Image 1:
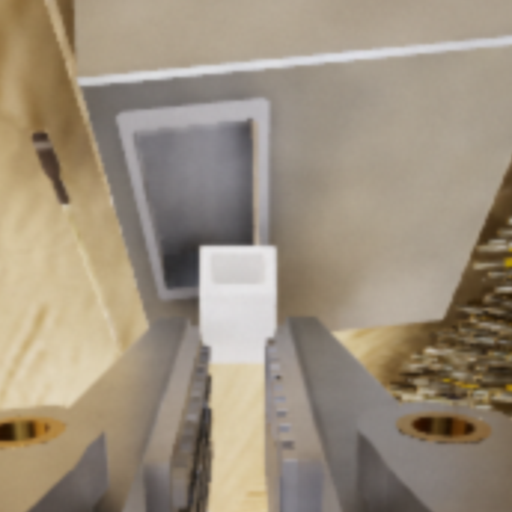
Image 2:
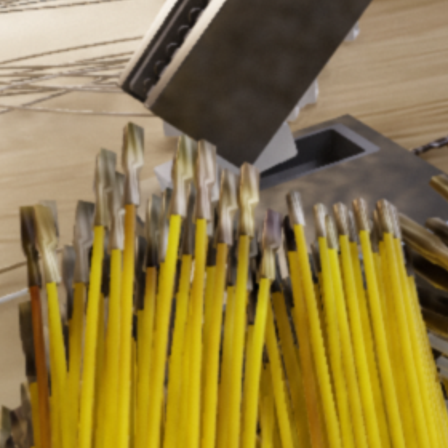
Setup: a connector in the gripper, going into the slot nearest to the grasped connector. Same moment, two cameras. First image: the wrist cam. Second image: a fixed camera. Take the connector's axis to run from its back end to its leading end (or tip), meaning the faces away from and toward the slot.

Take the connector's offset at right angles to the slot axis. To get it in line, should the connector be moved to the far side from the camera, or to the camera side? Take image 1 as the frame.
To the camera side, 13.7 mm.
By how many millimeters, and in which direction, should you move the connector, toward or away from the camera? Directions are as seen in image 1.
13.7 mm toward the camera
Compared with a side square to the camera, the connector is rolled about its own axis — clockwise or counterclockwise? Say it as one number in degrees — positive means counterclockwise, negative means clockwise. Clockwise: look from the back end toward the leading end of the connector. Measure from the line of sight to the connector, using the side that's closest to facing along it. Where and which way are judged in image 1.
-0.2
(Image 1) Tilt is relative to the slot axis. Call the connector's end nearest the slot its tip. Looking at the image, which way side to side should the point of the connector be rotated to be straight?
Left
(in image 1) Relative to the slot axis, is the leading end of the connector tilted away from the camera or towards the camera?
towards
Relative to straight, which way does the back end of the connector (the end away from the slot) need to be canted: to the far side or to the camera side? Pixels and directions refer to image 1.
Camera side
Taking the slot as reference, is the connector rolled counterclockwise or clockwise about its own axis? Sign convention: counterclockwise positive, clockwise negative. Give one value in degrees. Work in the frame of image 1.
-1.6
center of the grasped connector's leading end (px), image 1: (237, 289)
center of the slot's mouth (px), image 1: (205, 216)
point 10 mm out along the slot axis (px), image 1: (212, 280)
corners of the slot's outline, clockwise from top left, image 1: (131, 131), (258, 118), (259, 279), (166, 289)
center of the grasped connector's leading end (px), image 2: (230, 175)
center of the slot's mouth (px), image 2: (284, 160)
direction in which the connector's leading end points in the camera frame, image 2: [0.33, 0.87, 0.36]
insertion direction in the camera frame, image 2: [0.16, 0.89, 0.42]
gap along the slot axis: 2.6 mm
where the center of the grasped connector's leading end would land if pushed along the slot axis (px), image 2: (232, 187)
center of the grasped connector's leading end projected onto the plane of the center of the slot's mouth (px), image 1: (235, 274)
